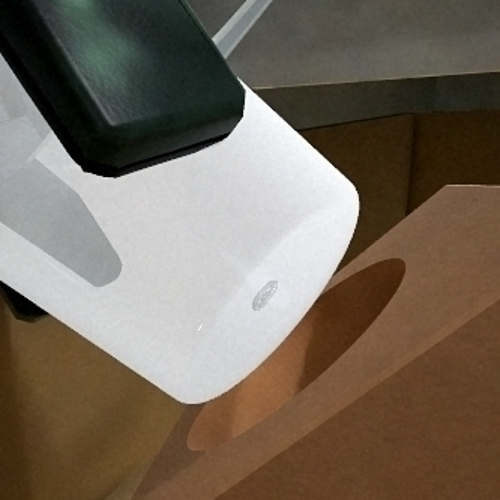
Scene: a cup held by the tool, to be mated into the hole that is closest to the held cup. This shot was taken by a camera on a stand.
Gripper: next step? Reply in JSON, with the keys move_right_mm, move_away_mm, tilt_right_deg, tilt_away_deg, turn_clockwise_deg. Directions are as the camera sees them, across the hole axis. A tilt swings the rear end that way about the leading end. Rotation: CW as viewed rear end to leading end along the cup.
{"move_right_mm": -3.1, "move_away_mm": 2.0, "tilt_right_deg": 10, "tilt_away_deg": 9, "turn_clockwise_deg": 0}
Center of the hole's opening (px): (289, 349)
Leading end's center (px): (267, 297)
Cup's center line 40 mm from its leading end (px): (69, 140)
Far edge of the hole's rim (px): (275, 331)
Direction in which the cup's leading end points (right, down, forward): [0.78, 0.60, 0.18]
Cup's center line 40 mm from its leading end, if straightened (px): (107, 116)
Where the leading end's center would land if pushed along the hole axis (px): (304, 339)
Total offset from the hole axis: 4 mm
